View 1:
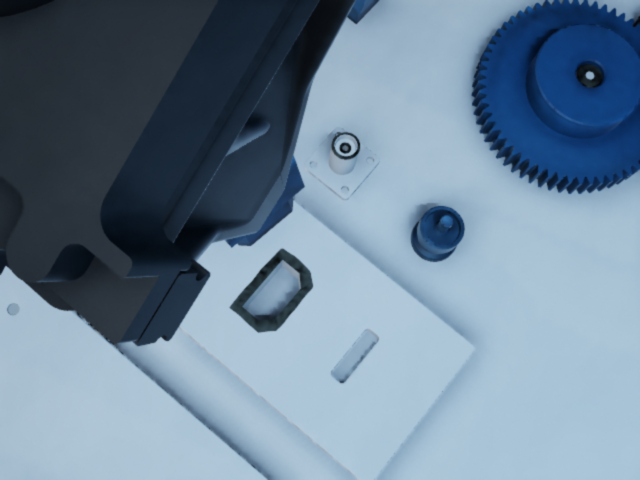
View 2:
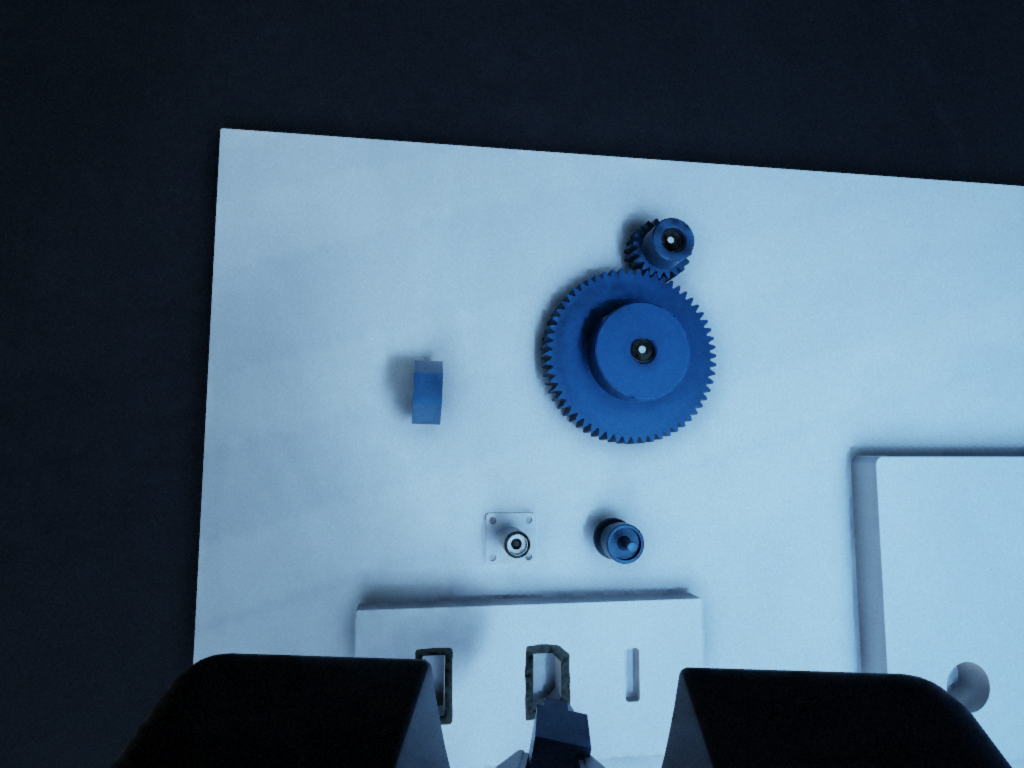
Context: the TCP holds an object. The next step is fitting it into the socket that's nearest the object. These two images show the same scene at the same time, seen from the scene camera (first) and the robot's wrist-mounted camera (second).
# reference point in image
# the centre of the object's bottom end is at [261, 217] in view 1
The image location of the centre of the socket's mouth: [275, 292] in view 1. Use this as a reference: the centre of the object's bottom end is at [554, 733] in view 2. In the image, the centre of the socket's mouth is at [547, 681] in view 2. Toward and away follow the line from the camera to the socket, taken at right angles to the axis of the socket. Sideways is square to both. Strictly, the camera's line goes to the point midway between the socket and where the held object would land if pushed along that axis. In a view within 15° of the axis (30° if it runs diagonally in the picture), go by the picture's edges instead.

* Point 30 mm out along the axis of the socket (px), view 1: [275, 271]
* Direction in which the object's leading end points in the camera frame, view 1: [0.13, 0.35, 0.93]
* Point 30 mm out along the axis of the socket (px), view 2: [569, 719]
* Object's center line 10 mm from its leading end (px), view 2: [554, 753]
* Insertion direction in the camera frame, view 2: [-0.15, 0.10, 0.98]
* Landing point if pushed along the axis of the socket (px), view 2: [522, 668]
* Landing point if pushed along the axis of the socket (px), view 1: [263, 262]
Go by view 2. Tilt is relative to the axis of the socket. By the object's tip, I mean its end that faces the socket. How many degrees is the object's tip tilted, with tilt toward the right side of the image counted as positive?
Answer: 12°
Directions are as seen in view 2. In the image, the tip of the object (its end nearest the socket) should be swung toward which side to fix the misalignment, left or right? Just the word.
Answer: left
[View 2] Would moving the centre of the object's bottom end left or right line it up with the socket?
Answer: Right
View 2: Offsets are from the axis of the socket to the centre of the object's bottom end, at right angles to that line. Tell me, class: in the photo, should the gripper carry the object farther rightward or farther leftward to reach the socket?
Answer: It should carry it farther rightward.
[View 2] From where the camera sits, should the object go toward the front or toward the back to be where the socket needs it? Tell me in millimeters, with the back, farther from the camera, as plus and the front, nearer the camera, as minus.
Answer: +8.1 mm
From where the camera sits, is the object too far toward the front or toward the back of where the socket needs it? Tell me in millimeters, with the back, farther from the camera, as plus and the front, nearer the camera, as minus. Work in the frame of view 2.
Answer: -8.1 mm
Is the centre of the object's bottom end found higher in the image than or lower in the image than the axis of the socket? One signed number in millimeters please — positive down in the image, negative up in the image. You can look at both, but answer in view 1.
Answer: -8.9
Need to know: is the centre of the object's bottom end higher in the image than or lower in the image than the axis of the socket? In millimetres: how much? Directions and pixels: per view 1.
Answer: 8.9 mm higher
